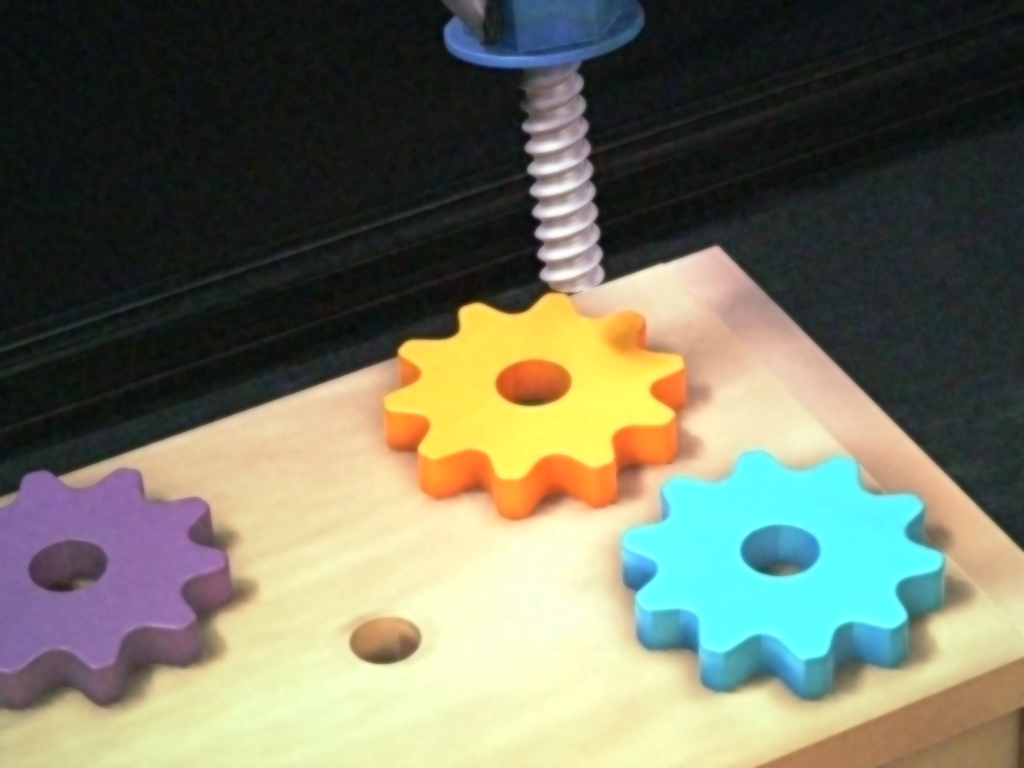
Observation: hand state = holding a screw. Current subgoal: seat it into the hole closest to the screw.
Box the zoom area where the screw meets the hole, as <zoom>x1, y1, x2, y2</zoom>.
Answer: <zoom>280, 50, 770, 540</zoom>
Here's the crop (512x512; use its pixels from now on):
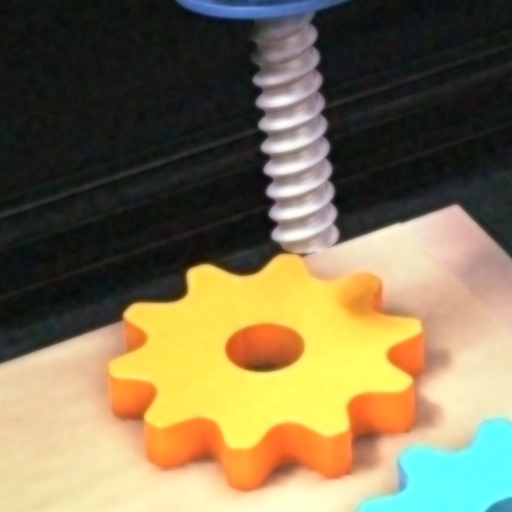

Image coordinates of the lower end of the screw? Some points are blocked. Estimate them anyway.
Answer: [308, 240]

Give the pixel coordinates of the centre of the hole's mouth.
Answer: [264, 346]

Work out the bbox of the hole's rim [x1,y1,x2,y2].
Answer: [225, 322, 304, 371]

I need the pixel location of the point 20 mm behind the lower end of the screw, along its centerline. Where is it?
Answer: [295, 130]

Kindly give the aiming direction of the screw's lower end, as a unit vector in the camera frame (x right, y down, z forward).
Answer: [0.11, 0.89, 0.43]

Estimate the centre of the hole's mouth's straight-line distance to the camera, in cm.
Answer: 64.1 cm

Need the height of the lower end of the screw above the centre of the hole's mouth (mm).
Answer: 17.4 mm

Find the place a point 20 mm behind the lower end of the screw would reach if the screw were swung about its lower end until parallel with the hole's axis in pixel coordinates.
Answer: [303, 142]

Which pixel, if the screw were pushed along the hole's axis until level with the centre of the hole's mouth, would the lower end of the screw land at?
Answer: [312, 322]

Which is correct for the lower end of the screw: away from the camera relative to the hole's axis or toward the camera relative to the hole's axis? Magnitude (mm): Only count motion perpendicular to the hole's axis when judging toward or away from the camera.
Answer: Away, 5.9 mm

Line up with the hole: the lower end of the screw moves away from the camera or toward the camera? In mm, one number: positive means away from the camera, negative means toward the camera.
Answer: -5.9

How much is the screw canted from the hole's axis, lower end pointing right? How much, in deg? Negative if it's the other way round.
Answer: 3

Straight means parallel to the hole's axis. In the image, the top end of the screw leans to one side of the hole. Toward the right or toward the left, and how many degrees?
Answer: Toward the left, 3°

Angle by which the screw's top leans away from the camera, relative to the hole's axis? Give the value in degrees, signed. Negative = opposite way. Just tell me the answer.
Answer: 12

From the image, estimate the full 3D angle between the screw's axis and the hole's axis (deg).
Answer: 13°

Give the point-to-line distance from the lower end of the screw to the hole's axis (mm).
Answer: 10.2 mm
